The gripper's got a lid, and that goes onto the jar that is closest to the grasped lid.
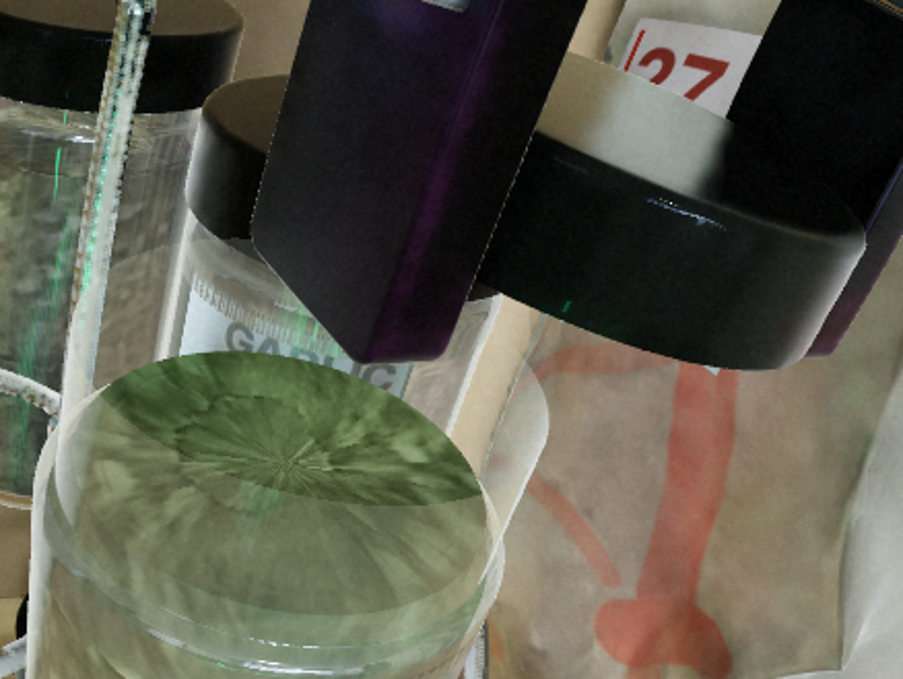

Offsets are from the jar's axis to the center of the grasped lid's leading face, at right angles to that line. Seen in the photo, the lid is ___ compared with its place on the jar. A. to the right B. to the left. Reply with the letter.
A
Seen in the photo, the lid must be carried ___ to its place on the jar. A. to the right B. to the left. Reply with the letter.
B
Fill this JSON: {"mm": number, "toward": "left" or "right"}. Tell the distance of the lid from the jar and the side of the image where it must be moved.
{"mm": 17.9, "toward": "left"}
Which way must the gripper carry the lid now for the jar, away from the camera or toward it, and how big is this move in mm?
Toward the camera, 19.4 mm.
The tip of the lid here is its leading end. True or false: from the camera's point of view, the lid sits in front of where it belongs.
False
